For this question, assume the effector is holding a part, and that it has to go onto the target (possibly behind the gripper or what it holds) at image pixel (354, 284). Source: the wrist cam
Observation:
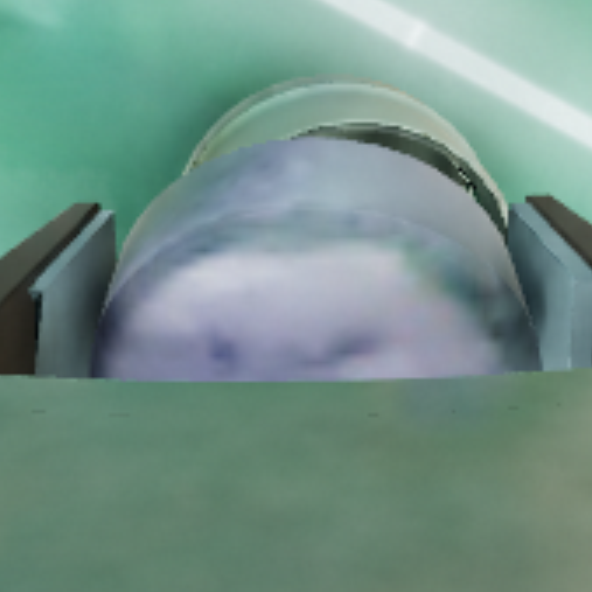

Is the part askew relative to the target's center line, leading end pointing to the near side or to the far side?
near side
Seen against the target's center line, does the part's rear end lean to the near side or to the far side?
far side
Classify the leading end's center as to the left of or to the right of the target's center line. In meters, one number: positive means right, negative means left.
-0.0078
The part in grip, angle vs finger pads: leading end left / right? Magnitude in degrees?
0.0°
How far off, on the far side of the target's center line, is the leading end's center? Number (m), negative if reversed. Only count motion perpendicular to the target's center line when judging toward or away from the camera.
-0.0027
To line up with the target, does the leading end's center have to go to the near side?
no
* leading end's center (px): [314, 318]
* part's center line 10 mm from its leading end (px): [315, 361]
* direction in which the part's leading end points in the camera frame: [-0.05, -0.42, 0.91]
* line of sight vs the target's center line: 24.3°
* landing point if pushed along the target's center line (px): [305, 287]
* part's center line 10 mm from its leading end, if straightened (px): [323, 347]
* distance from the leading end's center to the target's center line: 0.0082 m
